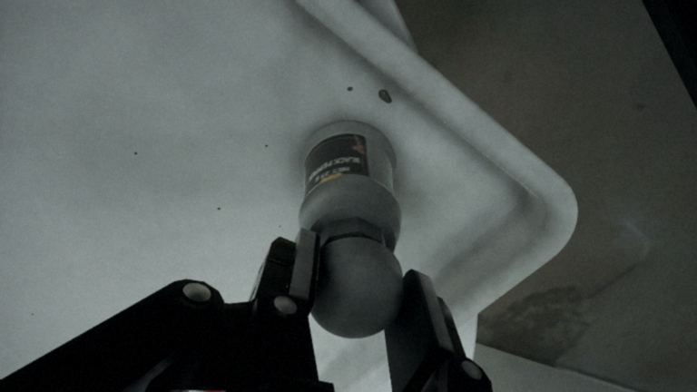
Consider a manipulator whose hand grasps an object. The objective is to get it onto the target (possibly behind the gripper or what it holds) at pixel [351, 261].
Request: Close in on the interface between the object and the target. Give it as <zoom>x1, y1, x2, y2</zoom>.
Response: <zoom>270, 210, 420, 360</zoom>
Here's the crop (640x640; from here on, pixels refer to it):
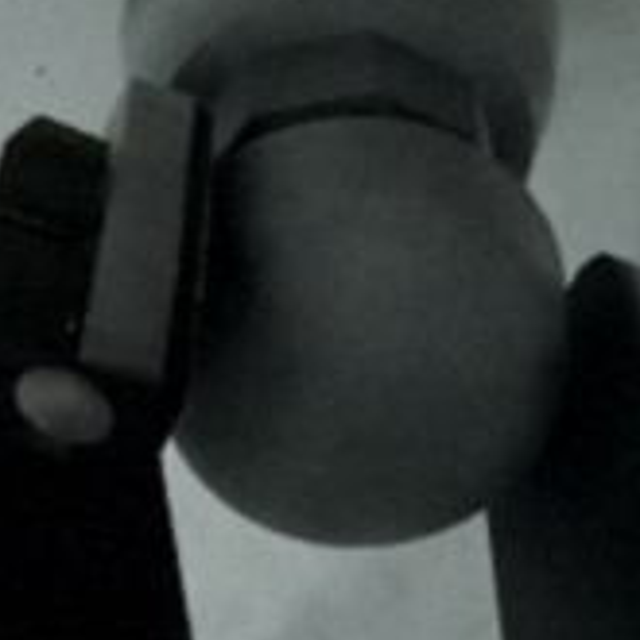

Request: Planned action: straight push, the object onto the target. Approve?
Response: No. Swing the object's back end 11.9° away from the viewer, pivoting on its leading end. Then guide it straight on.

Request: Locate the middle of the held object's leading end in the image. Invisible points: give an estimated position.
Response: [355, 305]

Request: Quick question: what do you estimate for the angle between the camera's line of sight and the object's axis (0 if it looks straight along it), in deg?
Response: 31.2°

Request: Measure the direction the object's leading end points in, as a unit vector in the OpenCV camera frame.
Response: [-0.04, -0.35, 0.94]

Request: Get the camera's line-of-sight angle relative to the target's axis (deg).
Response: 40.5°

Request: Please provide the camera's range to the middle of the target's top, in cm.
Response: 15.4 cm

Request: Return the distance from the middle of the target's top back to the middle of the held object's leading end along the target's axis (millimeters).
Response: 9.5 mm

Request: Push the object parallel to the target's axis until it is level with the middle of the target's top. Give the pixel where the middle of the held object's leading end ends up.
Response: [351, 221]

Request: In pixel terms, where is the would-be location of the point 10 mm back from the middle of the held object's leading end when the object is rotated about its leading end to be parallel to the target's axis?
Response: [360, 404]
